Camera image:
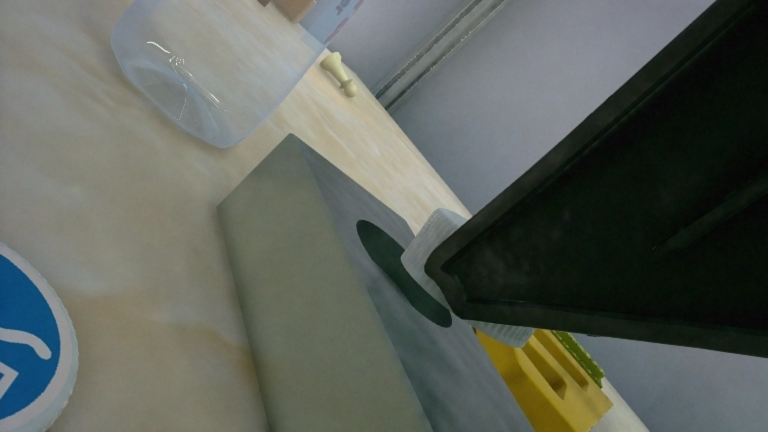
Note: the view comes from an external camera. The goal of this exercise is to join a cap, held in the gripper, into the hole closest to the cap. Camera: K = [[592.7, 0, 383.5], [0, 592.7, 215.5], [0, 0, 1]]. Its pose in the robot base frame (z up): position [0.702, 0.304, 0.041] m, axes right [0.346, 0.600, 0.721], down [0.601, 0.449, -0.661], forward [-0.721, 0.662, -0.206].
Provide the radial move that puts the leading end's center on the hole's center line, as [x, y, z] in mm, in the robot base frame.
[-14.4, -1.7, 0.0]

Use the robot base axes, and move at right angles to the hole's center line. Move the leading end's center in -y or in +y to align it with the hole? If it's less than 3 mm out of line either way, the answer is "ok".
ok

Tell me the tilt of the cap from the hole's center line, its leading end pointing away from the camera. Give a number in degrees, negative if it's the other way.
0

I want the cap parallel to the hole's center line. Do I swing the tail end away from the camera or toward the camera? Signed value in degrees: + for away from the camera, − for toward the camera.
0

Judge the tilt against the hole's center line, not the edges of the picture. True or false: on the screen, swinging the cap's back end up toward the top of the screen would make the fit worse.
True

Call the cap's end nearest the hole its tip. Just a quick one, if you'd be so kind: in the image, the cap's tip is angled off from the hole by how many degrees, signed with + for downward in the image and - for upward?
+13°

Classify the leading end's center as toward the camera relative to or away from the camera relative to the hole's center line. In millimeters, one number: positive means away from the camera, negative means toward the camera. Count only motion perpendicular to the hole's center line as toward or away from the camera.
-8

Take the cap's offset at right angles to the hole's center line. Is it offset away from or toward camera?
Toward

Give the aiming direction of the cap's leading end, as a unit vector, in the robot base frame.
[0.18, 0.14, -0.97]

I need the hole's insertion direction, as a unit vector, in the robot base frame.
[0.00, 0.00, -1.00]

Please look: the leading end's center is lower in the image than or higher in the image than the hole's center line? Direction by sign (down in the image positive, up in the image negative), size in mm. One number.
12

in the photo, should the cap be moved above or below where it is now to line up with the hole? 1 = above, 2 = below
1

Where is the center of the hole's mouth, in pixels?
[405, 271]

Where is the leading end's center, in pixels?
[462, 298]

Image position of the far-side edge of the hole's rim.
[418, 264]

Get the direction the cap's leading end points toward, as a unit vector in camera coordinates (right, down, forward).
[-0.55, 0.82, 0.17]

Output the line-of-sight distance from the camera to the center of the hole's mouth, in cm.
13.4 cm

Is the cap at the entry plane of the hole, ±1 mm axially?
no

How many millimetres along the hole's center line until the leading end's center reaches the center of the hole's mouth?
7 mm

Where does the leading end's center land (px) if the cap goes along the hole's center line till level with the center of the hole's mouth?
[435, 321]

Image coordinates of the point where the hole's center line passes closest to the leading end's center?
[429, 250]
